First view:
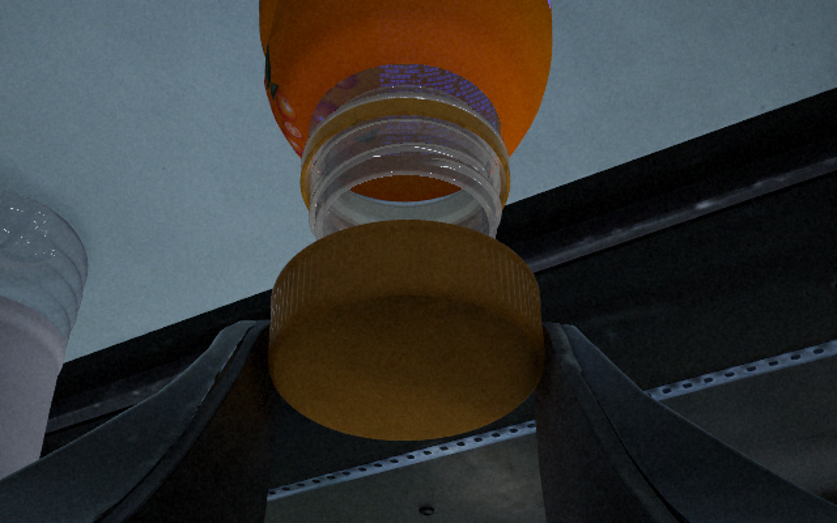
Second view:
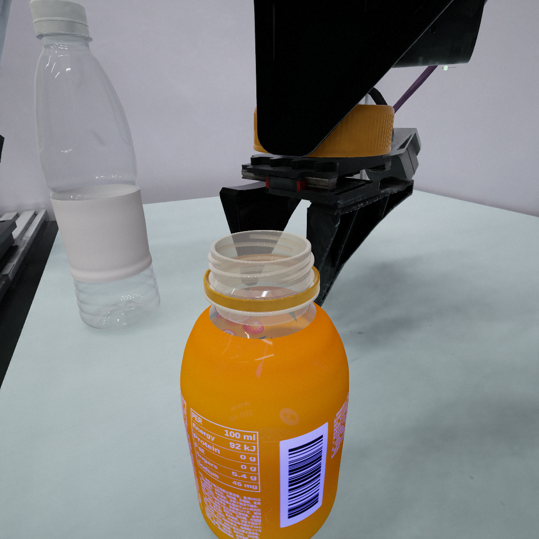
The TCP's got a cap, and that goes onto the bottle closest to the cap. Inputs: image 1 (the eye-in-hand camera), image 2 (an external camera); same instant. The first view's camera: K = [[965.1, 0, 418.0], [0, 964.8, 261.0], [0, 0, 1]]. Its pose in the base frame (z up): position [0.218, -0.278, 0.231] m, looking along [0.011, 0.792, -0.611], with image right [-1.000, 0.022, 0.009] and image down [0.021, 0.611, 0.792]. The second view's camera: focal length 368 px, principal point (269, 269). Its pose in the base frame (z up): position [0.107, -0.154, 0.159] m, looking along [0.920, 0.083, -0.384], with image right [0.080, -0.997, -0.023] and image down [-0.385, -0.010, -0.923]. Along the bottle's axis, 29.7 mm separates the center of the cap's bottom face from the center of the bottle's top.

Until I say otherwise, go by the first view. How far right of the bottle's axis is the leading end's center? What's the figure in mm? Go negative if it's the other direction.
0.0
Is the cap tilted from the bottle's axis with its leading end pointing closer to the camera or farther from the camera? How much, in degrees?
Farther, 2 degrees
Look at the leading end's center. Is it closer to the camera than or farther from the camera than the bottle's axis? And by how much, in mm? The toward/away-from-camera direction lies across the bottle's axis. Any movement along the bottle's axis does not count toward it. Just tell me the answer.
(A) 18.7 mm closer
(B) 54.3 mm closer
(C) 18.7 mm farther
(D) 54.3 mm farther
A
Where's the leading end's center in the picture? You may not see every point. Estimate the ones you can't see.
(405, 308)
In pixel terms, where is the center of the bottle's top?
(405, 233)
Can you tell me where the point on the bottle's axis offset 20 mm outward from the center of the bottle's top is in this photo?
(405, 324)
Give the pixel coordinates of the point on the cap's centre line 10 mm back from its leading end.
(406, 364)
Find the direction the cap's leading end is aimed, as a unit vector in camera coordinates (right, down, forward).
[-0.02, -0.77, 0.64]
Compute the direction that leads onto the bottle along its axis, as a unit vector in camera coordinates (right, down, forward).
[-0.01, -0.79, 0.61]
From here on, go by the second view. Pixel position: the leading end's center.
(320, 149)
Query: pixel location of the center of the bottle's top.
(261, 243)
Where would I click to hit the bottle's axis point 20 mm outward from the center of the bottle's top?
(259, 182)
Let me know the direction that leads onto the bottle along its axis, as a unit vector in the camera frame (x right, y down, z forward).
[0.02, 0.92, 0.38]
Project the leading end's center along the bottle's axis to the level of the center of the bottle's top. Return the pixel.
(317, 244)
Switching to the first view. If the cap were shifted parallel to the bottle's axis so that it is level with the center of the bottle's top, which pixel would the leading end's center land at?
(405, 162)
